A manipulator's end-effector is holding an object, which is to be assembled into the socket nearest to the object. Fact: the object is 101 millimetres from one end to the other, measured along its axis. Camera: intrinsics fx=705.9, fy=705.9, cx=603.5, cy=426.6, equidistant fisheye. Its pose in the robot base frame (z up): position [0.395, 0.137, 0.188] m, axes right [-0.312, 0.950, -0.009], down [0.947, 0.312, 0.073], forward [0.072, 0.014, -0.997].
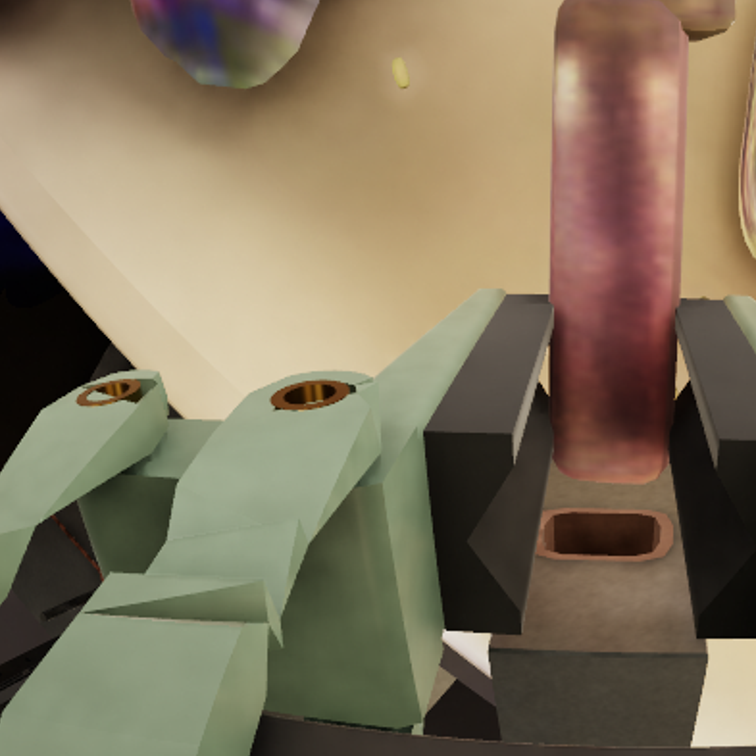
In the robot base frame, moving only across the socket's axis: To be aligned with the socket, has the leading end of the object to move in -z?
Yes

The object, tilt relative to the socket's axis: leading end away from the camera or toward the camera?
Toward

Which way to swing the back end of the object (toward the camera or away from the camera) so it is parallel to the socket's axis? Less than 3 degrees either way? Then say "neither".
Toward

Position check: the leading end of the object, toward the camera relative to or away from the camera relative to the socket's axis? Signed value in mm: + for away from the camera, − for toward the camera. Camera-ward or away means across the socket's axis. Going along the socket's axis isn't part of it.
-9.4

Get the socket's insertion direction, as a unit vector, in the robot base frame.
[0.84, 0.25, -0.47]

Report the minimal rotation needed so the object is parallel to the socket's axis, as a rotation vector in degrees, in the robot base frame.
[-4, 13, 0]

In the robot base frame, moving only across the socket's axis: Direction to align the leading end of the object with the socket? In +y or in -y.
-y

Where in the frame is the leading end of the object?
(613, 479)

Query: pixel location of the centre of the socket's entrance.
(601, 533)

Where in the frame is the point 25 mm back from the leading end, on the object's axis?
(616, 317)

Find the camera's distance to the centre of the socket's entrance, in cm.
12.7 cm

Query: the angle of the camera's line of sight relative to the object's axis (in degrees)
67

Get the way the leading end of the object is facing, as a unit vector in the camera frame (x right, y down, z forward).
[-0.01, 0.95, 0.32]

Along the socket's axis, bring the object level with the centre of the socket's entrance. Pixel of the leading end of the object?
(610, 569)

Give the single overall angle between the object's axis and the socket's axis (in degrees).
14
